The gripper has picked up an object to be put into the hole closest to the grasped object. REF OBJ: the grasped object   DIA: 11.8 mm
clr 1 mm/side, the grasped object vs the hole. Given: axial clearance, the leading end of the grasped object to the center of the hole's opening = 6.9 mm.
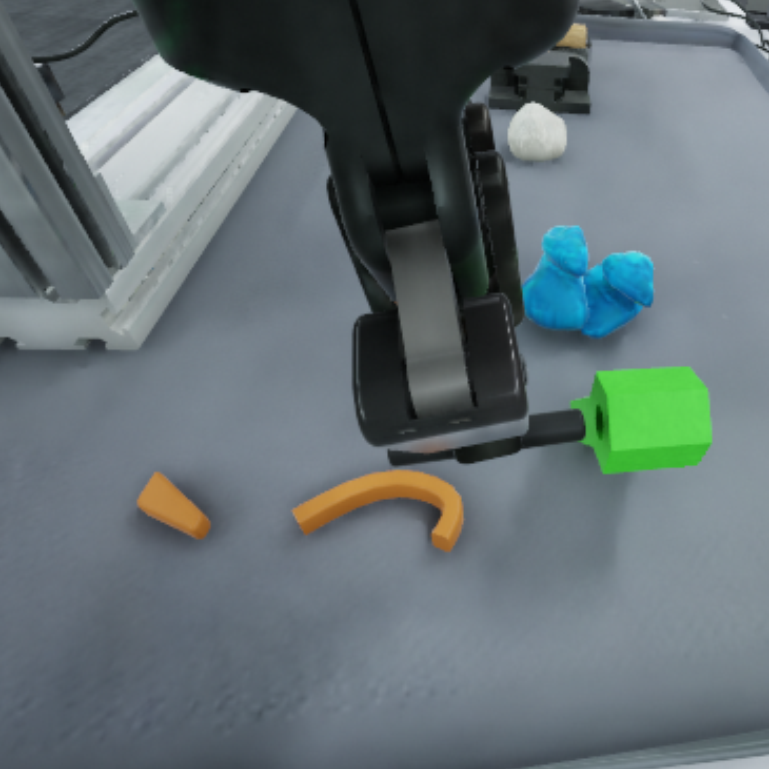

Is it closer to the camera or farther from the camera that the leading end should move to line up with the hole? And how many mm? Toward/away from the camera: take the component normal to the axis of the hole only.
Can't tell exactly from this view: probably between 8.0 mm closer and 8.0 mm farther. I'd look again from closer, or from another side.
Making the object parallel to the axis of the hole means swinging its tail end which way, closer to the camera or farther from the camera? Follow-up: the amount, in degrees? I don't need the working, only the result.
1° farther
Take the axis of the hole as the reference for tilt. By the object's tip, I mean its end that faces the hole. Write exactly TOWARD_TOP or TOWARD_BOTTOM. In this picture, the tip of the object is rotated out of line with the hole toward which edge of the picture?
TOWARD_TOP
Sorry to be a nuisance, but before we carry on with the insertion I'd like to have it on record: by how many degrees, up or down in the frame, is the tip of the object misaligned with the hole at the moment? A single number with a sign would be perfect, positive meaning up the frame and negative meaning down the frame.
+4°
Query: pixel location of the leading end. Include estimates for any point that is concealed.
(583, 423)
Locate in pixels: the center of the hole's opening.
(599, 422)
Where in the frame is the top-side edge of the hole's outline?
(597, 403)
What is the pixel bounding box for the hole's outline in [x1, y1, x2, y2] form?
[595, 403, 603, 441]
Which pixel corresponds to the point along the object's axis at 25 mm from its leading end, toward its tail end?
(514, 433)
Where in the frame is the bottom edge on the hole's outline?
(600, 441)
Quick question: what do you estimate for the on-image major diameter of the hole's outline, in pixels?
37
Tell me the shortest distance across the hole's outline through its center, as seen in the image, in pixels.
8
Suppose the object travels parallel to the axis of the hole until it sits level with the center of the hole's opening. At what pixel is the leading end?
(601, 422)
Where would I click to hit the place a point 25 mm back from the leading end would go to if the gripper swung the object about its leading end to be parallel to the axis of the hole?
(514, 428)
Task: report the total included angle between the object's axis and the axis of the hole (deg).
4
